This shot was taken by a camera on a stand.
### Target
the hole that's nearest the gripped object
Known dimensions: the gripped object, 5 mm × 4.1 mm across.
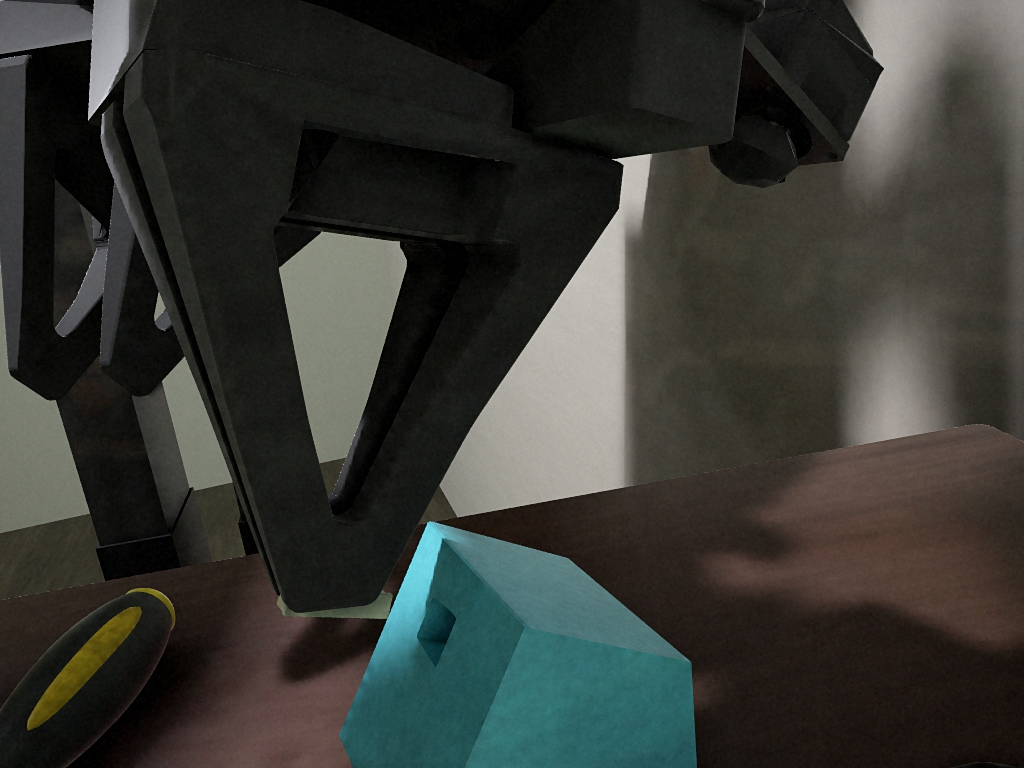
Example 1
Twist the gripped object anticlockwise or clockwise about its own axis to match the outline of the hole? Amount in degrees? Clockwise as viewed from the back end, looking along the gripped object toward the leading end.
Clockwise, 8°
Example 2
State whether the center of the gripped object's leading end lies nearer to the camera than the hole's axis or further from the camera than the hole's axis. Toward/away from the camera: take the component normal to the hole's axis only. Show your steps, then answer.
Leading end at (384, 602), hole at (435, 628)
Gap along the axis ≈ 8.5 mm
Pushed straight in, it lands at (428, 611)
Its miss has a component of 10.2 px further from the camera
Scale that way ≈ 2.83 px/mm
Offset = 10.2 / 2.83 = 3.6 mm
So: Further
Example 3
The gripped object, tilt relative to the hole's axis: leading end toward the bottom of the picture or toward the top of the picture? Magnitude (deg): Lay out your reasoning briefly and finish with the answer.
Leading end at (384, 602)
10 mm back along its center line: (328, 599)
If it were straight, that would be at (330, 590)
The difference has a component of 9.2 px toward the bottom of the picture
At about 6.45 px/mm, that's 9.2 / 6.45 = 1.4 mm
Its back end leans asin(1.4 / 10) = 8° that way, so its leading end points toward the top of the picture
So: Up, 8°
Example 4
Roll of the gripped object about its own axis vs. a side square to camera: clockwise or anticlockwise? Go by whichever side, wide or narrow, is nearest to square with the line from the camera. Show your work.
Across its leading end, its midline runs from (382, 614) to (387, 590)
Square to the camera, that would run from (383, 614) to (385, 589)
So it's rolled about 18° clockwise
So: Clockwise
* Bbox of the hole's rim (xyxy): [417, 597, 455, 666]
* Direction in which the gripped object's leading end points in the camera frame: [0.82, 0.18, 0.54]
